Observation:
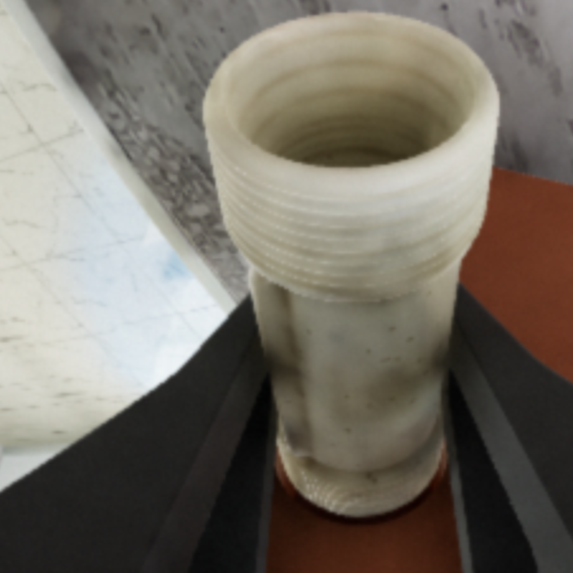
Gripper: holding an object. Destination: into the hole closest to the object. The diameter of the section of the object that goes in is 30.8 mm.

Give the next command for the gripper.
Swing the object's back end 3.6 degrees further from the camera, pivoting on its leading end. Then slide it straight in.
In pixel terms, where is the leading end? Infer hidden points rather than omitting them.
(361, 447)
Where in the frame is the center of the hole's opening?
(360, 448)
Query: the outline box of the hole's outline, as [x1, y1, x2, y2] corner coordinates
[274, 380, 447, 525]
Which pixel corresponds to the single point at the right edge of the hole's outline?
(447, 442)
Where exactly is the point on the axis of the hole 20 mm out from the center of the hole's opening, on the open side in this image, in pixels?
(357, 397)
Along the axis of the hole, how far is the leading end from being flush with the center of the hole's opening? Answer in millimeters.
1.0 mm
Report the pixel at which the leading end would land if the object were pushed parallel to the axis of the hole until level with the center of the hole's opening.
(361, 449)
